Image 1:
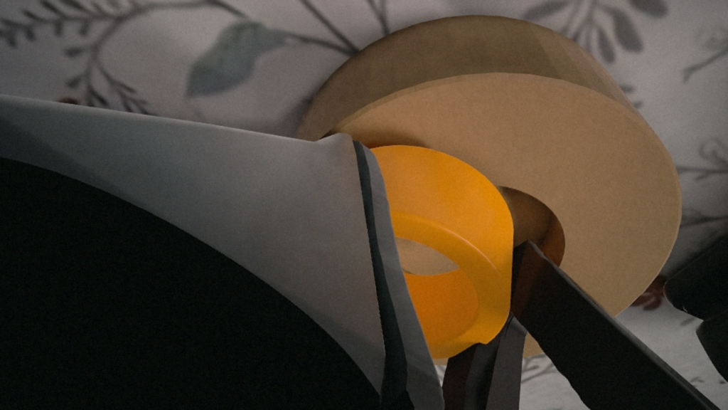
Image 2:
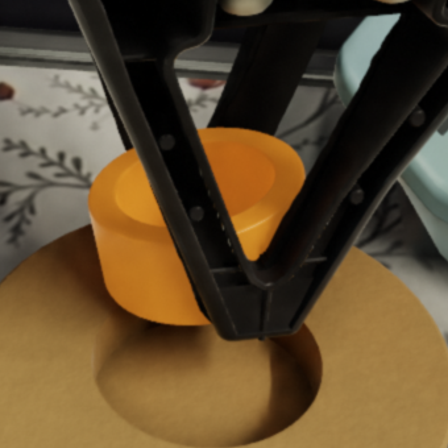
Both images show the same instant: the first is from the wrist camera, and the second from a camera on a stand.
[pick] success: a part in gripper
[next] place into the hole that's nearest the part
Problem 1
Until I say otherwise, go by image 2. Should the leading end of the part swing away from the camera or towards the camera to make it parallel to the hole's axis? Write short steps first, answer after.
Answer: If it were straight, the part would be seen about 48° from end-on
It's seen about 55° from end-on
Its back end leans 55 - 48 = 7° away from the camera, so its leading end points towards the camera
Answer: Away
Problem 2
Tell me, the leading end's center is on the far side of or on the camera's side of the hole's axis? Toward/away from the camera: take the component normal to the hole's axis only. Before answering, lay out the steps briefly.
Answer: Image 2: leading end at (206, 262), hole at (206, 358)
Image 1: leading end at (411, 225), hole at (469, 257)
Let g be the gap along the axis, d the offset away from image 2's camera, and s the offset to the right in image 2
s ≈ -1.2 mm
In image 2 it looks 17.9 mm out along the axis: 0.69 g + 0.72 d = 17.9
In image 1 it looks -7.8 mm out along the axis: 0.72 g - 0.62 d - 0.31 s = -7.8
Solving: g = 5.5 mm, d = 19.6 mm
Answer: Far side
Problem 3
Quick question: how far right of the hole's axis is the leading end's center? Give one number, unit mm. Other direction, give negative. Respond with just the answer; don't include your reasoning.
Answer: -1.2
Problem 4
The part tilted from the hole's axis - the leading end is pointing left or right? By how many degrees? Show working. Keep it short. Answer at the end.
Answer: Leading end at (206, 262)
10 mm back along its center line: (199, 217)
If it were straight, that would be at (209, 220)
The difference has a component of 10.4 px left
At about 5.58 px/mm, that's 10.4 / 5.58 = 1.9 mm
Its back end leans asin(1.9 / 10) = 11° that way, so its leading end points right
Answer: Right, 11 deg
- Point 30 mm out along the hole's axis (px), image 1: (491, 380)
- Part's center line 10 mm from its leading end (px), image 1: (401, 263)
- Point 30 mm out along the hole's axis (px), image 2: (216, 229)
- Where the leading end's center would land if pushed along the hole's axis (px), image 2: (205, 283)
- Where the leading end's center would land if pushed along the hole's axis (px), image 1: (410, 208)
